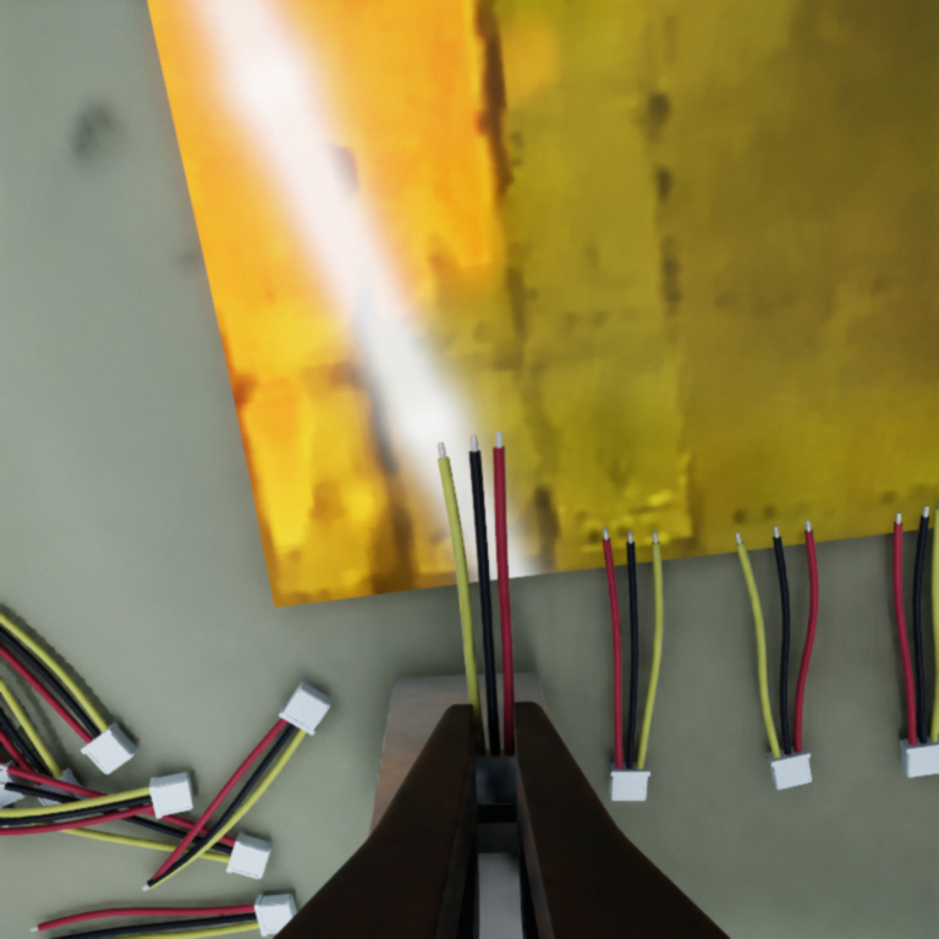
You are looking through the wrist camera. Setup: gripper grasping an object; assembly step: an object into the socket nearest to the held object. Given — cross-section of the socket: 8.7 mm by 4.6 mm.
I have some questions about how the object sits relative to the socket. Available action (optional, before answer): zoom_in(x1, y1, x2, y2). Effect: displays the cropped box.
zoom_in(320, 540, 690, 910)
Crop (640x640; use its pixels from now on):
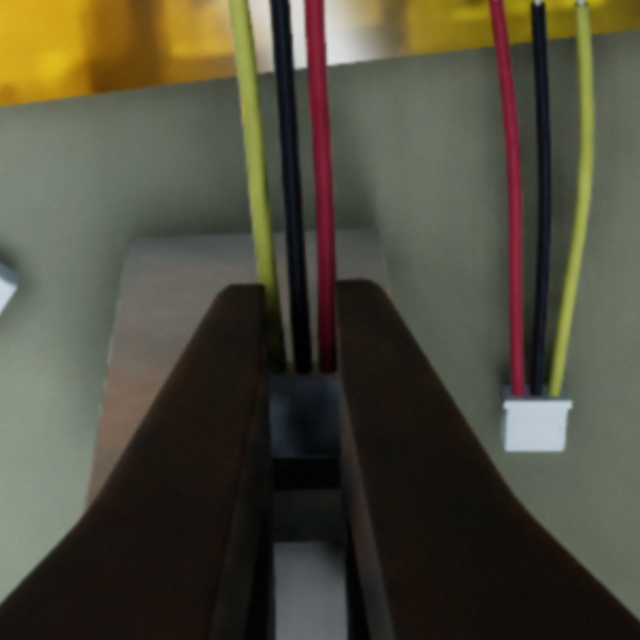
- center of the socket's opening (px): (308, 470)
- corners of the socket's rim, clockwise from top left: (250, 453), (363, 448), (368, 487), (250, 492)
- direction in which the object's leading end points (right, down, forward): [0.04, 0.98, 0.20]
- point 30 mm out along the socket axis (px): (294, 102)
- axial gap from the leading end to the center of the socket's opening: 3.2 mm
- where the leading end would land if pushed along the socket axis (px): (307, 486)
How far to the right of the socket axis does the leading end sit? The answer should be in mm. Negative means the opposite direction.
-0.1
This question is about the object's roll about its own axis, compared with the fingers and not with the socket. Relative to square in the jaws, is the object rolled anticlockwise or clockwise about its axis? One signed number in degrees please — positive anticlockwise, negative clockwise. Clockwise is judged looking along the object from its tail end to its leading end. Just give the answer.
-2
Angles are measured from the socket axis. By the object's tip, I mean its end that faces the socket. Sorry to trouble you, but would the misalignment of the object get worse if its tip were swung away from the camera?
No
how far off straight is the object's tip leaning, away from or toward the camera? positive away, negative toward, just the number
-3°
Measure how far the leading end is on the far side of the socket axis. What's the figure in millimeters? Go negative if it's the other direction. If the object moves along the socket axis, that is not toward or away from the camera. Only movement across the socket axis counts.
-1.9
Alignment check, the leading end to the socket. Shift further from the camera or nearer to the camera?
further
